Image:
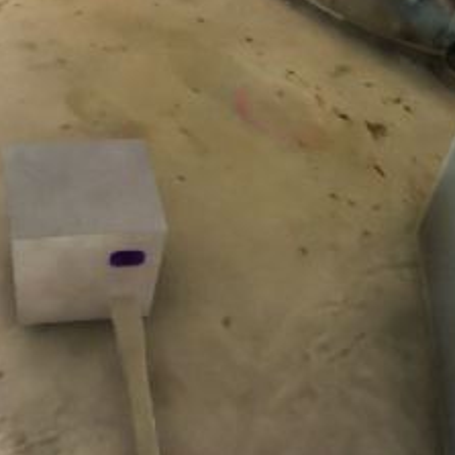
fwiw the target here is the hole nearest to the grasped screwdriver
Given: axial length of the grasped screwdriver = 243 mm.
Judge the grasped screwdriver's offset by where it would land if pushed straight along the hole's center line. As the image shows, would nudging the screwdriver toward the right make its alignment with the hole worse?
No
